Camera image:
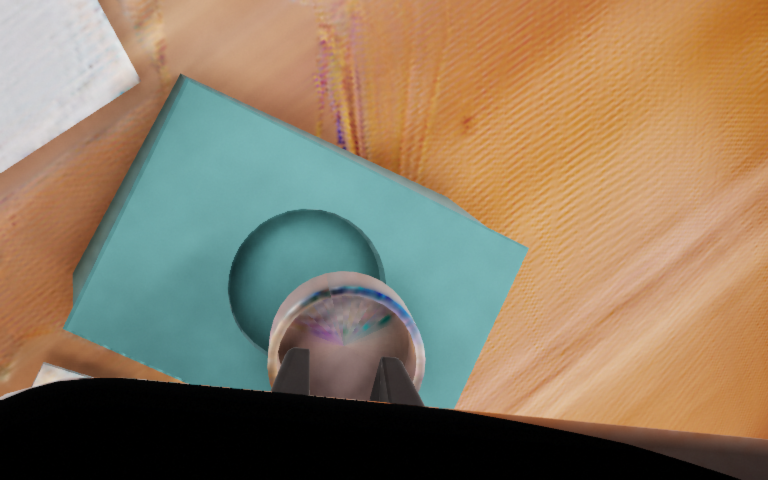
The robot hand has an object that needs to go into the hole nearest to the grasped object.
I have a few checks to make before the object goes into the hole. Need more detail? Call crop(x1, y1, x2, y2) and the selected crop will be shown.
crop(130, 70, 540, 480)
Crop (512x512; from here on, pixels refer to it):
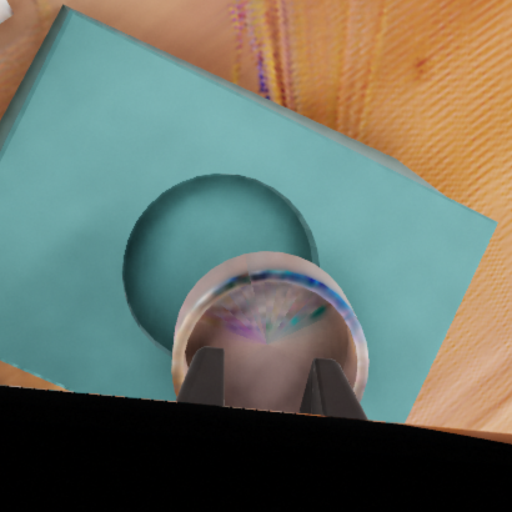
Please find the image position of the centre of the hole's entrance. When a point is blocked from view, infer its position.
[222, 272]
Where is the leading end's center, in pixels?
[266, 340]
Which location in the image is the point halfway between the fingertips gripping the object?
[262, 381]
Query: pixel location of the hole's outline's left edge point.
[122, 273]
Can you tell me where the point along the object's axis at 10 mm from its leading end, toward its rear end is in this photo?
[269, 361]
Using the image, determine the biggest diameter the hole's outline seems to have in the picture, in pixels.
198 px
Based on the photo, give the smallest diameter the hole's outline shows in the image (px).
194 px
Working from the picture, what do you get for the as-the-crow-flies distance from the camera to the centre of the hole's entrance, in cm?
18.1 cm
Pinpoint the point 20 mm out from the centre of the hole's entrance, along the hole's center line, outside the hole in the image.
[233, 282]
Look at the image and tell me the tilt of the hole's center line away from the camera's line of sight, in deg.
6°
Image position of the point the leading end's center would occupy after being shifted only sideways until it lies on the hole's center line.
[232, 281]
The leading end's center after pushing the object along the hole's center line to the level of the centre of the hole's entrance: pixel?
[252, 325]
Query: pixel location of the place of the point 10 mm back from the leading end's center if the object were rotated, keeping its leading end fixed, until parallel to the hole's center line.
[274, 350]
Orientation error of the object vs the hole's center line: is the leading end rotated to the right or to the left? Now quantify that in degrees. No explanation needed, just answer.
Right, 4°
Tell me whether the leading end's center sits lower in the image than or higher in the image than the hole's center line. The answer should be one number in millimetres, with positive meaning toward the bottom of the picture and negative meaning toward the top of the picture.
8.7
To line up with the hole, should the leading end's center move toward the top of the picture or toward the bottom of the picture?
Up
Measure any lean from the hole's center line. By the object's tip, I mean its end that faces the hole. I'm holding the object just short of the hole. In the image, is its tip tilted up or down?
Up
